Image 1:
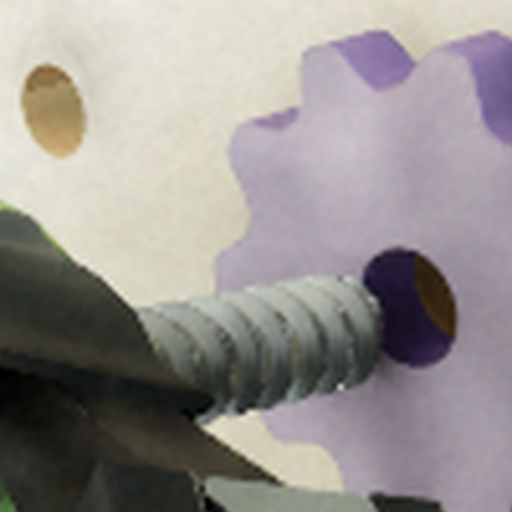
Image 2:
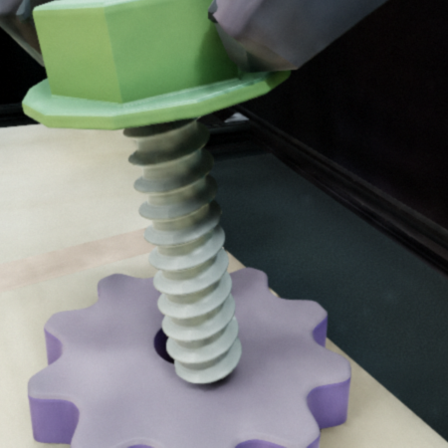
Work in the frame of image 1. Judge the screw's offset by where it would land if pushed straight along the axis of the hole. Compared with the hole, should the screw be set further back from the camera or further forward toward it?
Further forward

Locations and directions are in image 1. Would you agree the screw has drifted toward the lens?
No

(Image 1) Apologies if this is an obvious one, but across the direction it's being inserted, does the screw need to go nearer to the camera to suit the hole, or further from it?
nearer

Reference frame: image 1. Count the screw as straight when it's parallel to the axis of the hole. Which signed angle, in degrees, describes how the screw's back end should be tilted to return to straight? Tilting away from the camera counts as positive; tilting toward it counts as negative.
+3°

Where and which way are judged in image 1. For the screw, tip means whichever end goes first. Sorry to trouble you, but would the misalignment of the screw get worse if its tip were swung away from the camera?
Yes

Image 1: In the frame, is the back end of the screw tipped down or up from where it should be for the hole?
up
